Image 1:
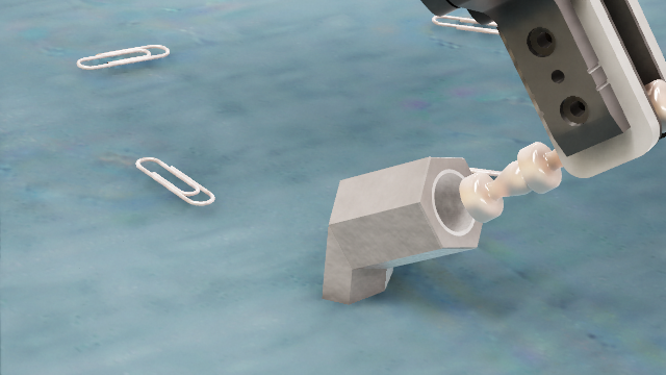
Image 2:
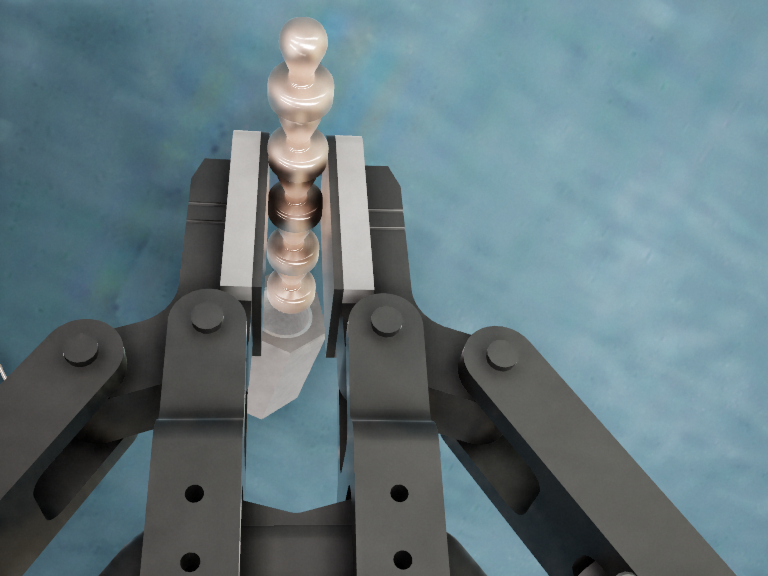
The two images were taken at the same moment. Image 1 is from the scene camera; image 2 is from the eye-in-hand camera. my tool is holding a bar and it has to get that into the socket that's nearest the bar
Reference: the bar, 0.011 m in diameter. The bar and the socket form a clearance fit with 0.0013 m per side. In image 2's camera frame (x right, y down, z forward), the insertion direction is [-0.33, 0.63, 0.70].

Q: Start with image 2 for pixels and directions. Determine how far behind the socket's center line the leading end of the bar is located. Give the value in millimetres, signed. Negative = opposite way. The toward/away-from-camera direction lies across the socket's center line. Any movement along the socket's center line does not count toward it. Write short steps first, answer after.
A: Image 2: leading end at [290, 294], socket at [280, 311]
Image 1: leading end at [472, 201], socket at [454, 202]
Let g be the gap along the axis, d the offset away from image 2's camera, and s the offset to the right in image 2
s ≈ 0.7 mm
In image 2 it looks 4.6 mm out along the axis: 0.66 g + 0.75 d = 4.6
In image 1 it looks 0.8 mm across the axis (down is positive): 0.99 d - 0.12 s = 0.8
Solving: g = 6.0 mm, d = 0.9 mm
Final answer: 0.9
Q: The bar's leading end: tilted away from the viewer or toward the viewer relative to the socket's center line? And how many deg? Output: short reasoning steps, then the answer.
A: Leading end at [290, 294]
50 mm back along its center line: [297, 153]
If it were straight, that would be at [357, 129]
The difference has a component of 37.0 px toward the viewer
At about 3.29 px/mm, that's 37.0 / 3.29 = 11.2 mm
Its back end leans asin(11.2 / 50) = 13° that way, so its leading end points away from the viewer
Final answer: 13° away
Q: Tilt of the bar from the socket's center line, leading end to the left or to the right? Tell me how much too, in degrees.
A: 10° right
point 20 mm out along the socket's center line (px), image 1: [522, 185]
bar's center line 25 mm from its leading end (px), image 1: [563, 155]
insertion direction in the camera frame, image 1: [-0.72, 0.19, 0.66]
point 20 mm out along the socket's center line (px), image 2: [303, 255]
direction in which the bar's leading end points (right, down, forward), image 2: [-0.11, 0.52, 0.85]
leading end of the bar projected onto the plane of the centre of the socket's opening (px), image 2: [284, 309]
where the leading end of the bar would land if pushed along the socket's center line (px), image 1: [453, 206]
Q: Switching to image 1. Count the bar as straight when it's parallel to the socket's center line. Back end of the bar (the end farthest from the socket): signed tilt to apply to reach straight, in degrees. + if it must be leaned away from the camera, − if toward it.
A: -11°
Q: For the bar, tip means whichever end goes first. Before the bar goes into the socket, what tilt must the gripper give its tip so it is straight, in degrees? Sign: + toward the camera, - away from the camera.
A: -11°
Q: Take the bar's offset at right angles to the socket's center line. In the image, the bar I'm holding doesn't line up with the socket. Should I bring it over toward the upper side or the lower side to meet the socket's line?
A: upper
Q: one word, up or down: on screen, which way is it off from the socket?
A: down
